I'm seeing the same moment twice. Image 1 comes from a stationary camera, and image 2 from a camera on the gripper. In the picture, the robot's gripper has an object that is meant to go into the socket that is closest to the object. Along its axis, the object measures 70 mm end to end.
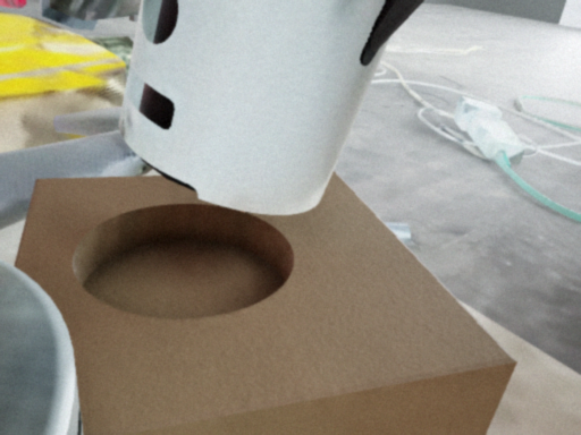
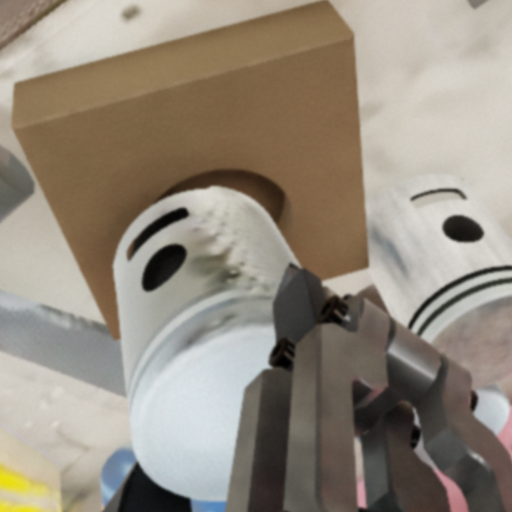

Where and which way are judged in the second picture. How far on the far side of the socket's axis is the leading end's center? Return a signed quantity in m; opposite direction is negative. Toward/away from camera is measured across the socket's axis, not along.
-0.0109

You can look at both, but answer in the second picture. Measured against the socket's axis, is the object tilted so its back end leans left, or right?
Right

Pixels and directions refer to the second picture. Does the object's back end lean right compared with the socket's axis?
Yes

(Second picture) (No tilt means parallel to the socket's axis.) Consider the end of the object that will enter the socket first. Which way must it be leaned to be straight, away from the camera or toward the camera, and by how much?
Toward the camera, 11.3°

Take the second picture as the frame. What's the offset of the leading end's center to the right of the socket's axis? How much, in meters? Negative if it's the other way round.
-0.0092
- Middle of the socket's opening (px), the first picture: x=188, y=251
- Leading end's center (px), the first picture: x=225, y=162
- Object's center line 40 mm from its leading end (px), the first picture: x=268, y=14
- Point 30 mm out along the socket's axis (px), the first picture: x=190, y=148
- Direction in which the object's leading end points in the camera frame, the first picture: [-0.31, 0.84, 0.44]
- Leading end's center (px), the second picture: x=199, y=262
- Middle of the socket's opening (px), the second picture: x=219, y=232
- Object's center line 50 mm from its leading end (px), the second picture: x=234, y=366
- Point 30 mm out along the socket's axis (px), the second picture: x=237, y=294
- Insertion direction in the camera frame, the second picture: [-0.20, -0.61, 0.77]
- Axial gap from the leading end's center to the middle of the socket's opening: 0.0221 m
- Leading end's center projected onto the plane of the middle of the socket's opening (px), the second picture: x=188, y=218
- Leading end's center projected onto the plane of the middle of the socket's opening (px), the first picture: x=221, y=232

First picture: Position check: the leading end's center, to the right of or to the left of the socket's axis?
Right

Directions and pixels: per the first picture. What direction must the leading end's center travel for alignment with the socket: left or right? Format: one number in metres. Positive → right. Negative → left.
-0.0091
